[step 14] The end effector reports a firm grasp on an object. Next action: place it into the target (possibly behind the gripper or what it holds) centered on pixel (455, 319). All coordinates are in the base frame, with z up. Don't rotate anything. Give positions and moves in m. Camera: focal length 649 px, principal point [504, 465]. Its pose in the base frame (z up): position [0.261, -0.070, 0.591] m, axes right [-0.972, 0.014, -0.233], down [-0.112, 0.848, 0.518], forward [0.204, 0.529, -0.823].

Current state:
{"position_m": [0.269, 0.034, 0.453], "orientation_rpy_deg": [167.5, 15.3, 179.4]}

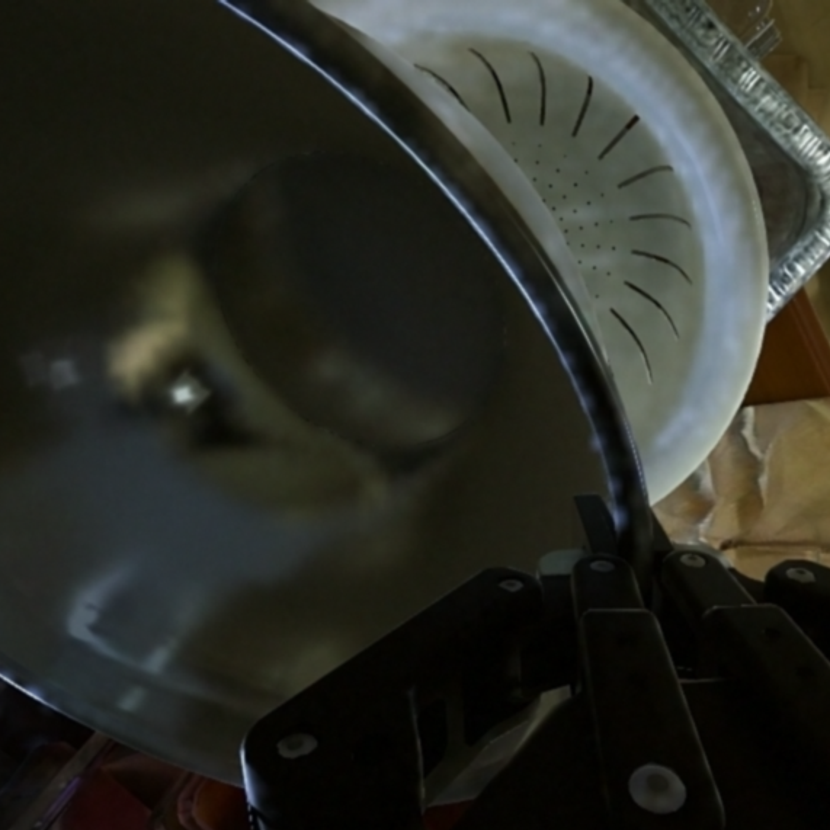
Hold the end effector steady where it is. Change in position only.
[0.000, 0.000, 0.000]
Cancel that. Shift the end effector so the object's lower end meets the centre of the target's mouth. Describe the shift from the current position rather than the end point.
[-0.034, 0.009, -0.031]
